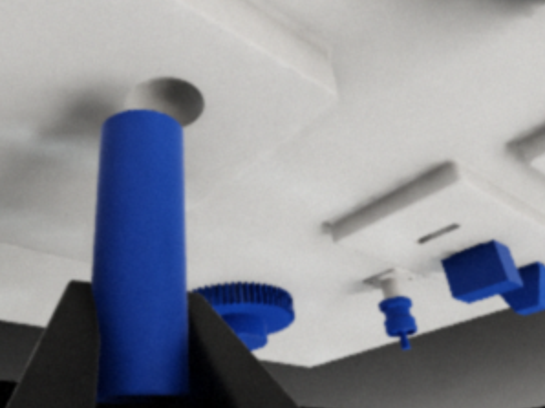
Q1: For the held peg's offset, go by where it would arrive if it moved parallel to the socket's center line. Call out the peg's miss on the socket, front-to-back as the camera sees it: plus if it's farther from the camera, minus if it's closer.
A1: -5.9 mm
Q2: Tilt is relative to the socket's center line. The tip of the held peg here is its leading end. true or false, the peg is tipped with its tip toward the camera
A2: true
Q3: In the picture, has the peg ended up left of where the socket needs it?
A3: Yes
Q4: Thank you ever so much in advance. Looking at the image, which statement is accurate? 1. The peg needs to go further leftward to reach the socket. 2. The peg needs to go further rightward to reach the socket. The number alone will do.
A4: 2
